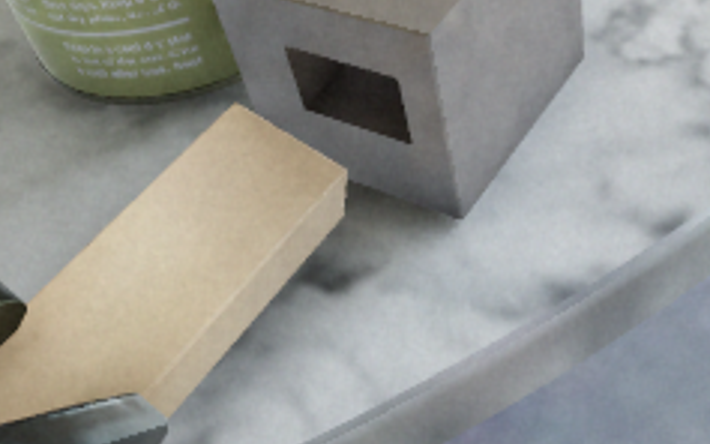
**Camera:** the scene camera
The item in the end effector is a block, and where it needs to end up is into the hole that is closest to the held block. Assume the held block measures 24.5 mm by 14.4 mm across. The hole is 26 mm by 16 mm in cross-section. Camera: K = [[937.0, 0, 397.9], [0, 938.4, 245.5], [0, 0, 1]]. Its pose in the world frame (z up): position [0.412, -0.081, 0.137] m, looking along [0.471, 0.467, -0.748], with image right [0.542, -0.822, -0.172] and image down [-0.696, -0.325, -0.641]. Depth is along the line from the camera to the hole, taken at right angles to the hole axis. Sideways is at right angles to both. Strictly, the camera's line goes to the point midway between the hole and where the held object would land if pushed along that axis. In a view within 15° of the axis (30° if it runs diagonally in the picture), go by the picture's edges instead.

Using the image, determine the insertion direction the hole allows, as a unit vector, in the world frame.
[1.00, 0.00, 0.00]
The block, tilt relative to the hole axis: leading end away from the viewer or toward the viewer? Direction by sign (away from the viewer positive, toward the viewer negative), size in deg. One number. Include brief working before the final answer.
If it were straight, the block would be seen about 62° from end-on
It's seen about 62° from end-on
Its rear end leans 62 - 62 = 0°
=> 0
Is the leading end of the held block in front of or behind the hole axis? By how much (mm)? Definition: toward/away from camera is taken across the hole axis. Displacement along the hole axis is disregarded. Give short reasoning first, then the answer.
Leading end at x=291, y=158, hole at x=347, y=95
Gap along the axis ≈ 16.9 mm
Pushed straight in, it lands at x=345, y=99
Its miss has a component of 5.2 px away from the viewer
Scale that way ≈ 2.92 px/mm
Offset = 5.2 / 2.92 = 1.8 mm
=> behind, 1.8 mm
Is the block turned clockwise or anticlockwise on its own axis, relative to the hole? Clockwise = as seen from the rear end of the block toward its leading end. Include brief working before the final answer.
Across its leading end, its midline runs from x=237, y=125 to x=347, y=192
Matched to the hole, that would run from x=240, y=139 to x=345, y=178
So it's rolled about 18° clockwise
=> clockwise
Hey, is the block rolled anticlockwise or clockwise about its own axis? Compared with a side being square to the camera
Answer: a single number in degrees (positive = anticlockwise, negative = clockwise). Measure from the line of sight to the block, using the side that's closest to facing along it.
24
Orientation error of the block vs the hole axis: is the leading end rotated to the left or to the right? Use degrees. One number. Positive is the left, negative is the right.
-1
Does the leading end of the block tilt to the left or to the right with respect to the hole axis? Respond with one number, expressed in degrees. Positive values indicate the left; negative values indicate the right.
-1
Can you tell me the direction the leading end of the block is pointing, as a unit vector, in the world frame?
[1.00, -0.01, -0.02]
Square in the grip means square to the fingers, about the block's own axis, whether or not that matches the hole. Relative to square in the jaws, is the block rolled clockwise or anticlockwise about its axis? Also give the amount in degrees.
anticlockwise, 2 deg
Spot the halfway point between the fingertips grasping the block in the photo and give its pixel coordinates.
x=49, y=398
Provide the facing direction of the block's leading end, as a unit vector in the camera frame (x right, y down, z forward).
[0.55, -0.68, 0.48]
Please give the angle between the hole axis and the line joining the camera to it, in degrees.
57 deg
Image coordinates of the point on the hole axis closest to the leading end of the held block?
x=293, y=154
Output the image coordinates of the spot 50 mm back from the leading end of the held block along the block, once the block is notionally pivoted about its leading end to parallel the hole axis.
x=98, y=370
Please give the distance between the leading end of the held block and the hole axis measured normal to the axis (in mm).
1.8 mm
